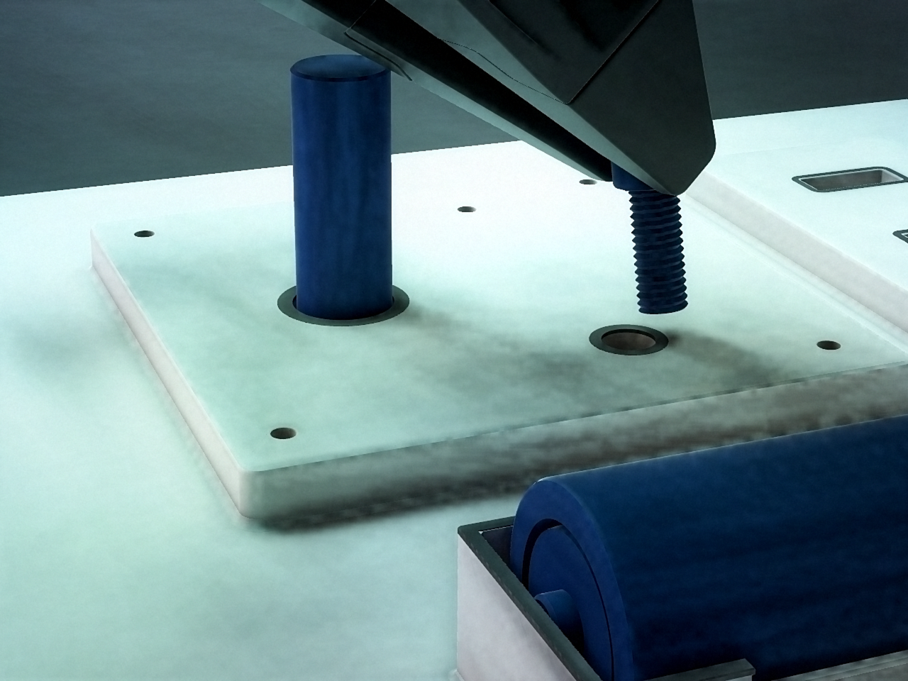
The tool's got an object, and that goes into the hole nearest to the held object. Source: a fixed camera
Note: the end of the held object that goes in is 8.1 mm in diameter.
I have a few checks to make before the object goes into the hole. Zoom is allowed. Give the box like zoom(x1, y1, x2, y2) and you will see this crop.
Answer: zoom(530, 160, 760, 390)
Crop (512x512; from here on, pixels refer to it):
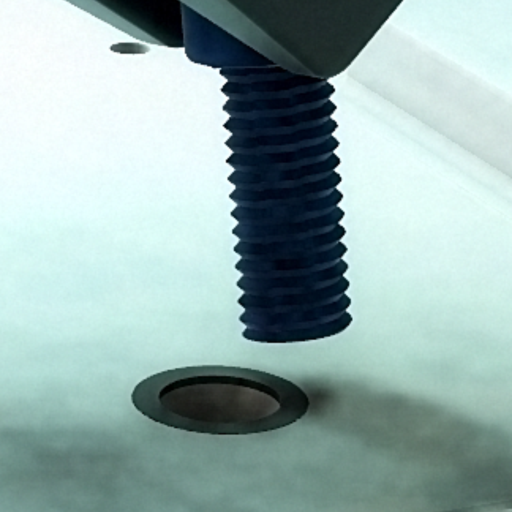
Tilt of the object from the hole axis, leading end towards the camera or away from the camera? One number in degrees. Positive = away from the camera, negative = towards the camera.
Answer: -8
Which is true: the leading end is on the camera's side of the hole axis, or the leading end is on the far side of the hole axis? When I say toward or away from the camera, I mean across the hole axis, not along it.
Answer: far side
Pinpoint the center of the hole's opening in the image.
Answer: (220, 399)
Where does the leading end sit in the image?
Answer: (296, 329)
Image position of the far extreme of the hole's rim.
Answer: (221, 375)
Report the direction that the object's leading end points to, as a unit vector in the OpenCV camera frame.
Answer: [0.10, 0.97, 0.24]
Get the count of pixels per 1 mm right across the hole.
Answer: 13.9
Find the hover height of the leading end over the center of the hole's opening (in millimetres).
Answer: 4.3 mm
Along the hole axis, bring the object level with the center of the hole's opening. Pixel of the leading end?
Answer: (293, 383)
